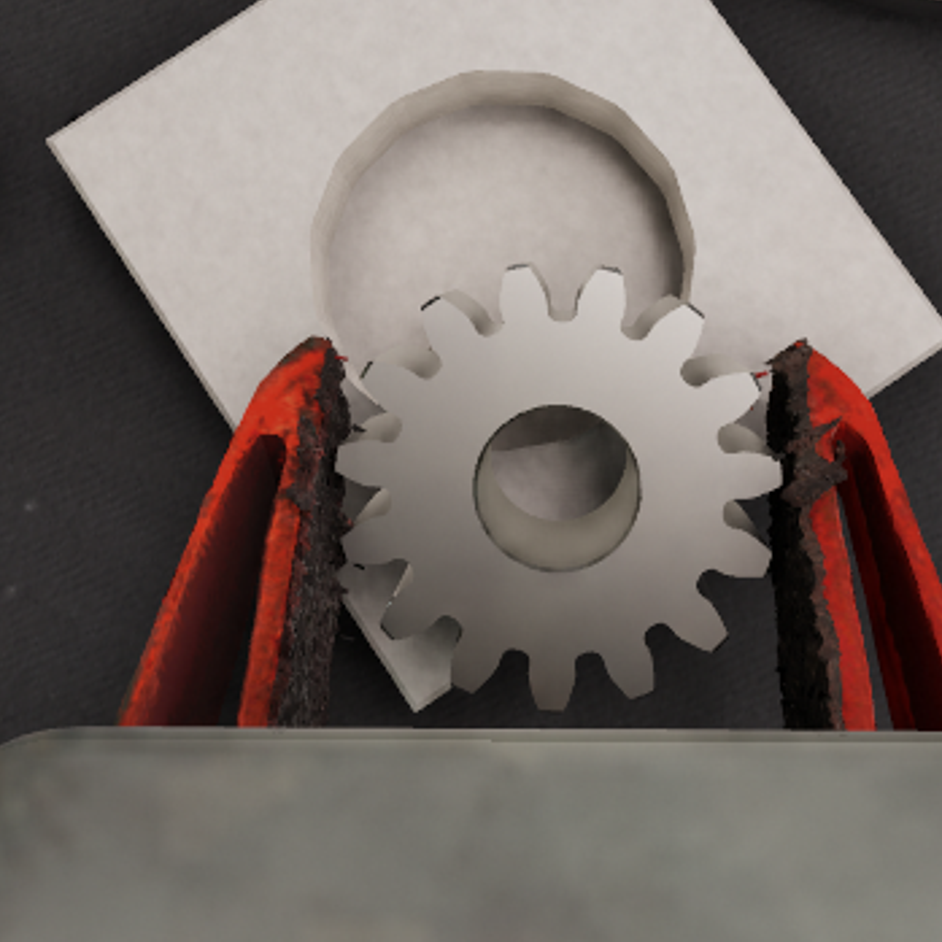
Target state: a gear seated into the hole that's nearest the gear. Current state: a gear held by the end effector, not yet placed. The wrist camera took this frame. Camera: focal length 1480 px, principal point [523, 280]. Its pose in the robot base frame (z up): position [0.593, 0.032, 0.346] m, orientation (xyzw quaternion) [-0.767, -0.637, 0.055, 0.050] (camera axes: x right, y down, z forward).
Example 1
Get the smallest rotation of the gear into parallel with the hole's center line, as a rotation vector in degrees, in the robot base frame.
[-2, -9, 0]
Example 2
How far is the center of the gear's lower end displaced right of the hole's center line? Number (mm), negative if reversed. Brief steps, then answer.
Bottom at [558, 451], hole at [501, 256]
Gap along the axis ≈ 5.7 mm
Pushed straight in, it lands at [558, 453]
Its miss has a component of 57.0 px right
Scale that way ≈ 8.67 px/mm
Offset = 57.0 / 8.67 = 6.6 mm
Answer: 6.6
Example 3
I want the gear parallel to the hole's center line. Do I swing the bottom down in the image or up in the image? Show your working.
Bottom at [558, 451]
20 mm back along its center line: [557, 480]
If it were straight, that would be at [559, 445]
The difference has a component of 34.5 px down in the image
At about 10.4 px/mm, that's 34.5 / 10.4 = 3.3 mm
Its top leans asin(3.3 / 20) = 9° that way, so its bottom points up in the image
Answer: Down
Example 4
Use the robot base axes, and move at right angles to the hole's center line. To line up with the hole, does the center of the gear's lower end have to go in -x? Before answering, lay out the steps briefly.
Move right ≈ -6.6 mm, along [0.18, 0.98, 0.00]
Move down in the image ≈ -22.8 mm, along [0.98, -0.18, 0.00]
x: -6.6 × 0.18 + -22.8 × 0.98 = -23.5 mm
Answer: Yes
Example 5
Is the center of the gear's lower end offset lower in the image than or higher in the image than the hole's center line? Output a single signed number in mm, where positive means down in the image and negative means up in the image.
22.8
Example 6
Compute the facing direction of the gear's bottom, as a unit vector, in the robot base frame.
[-0.16, 0.04, -0.99]
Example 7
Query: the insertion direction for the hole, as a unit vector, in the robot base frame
[0.00, 0.00, -1.00]
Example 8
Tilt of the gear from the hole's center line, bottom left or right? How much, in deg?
1 deg right
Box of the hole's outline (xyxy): [310, 70, 695, 451]
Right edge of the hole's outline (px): [696, 255]
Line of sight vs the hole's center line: 10 deg
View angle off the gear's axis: 8 deg
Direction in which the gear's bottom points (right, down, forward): [0.03, -0.02, 1.00]
